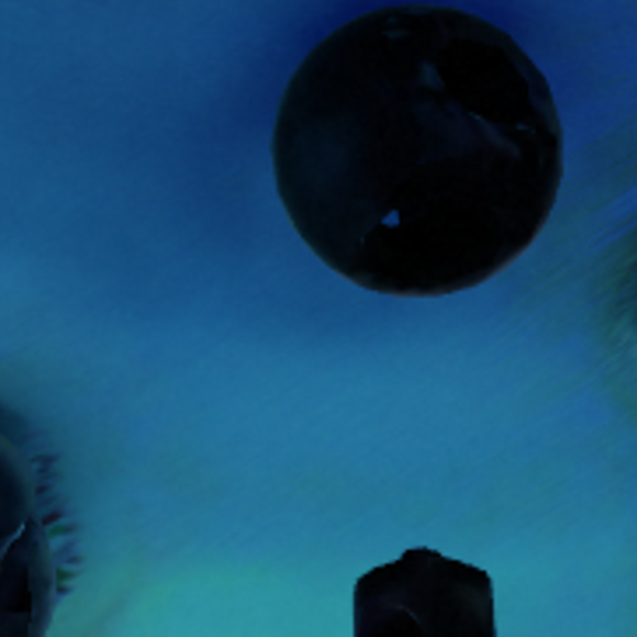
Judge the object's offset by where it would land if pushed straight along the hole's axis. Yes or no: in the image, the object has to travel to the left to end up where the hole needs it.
No
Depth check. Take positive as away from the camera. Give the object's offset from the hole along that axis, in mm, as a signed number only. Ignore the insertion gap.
+5
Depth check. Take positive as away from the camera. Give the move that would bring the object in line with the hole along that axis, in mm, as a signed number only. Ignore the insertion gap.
-5
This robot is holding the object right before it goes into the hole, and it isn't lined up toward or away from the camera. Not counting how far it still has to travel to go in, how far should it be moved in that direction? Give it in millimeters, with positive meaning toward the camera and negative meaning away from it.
+5 mm
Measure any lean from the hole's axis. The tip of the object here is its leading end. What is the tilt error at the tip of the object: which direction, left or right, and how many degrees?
Right, 6°
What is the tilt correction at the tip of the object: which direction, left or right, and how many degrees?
Left, 6°
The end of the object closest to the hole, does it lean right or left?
It leans right.
